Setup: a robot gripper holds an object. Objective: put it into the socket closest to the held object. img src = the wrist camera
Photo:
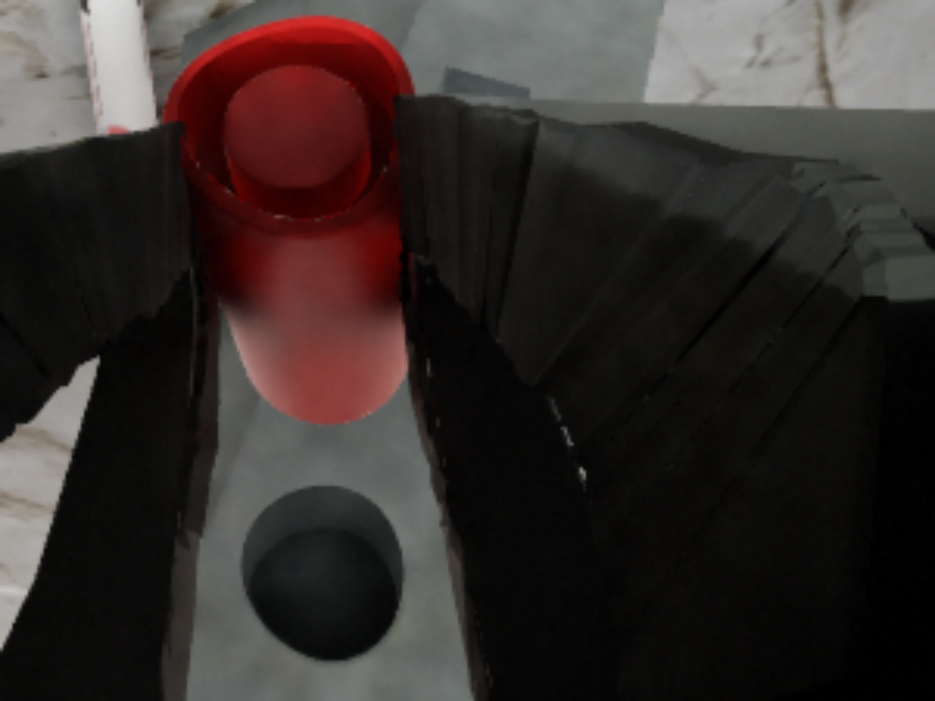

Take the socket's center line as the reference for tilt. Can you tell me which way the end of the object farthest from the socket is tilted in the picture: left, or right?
Left
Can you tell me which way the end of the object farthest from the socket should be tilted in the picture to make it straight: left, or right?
Right
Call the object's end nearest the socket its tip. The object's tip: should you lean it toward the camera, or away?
toward
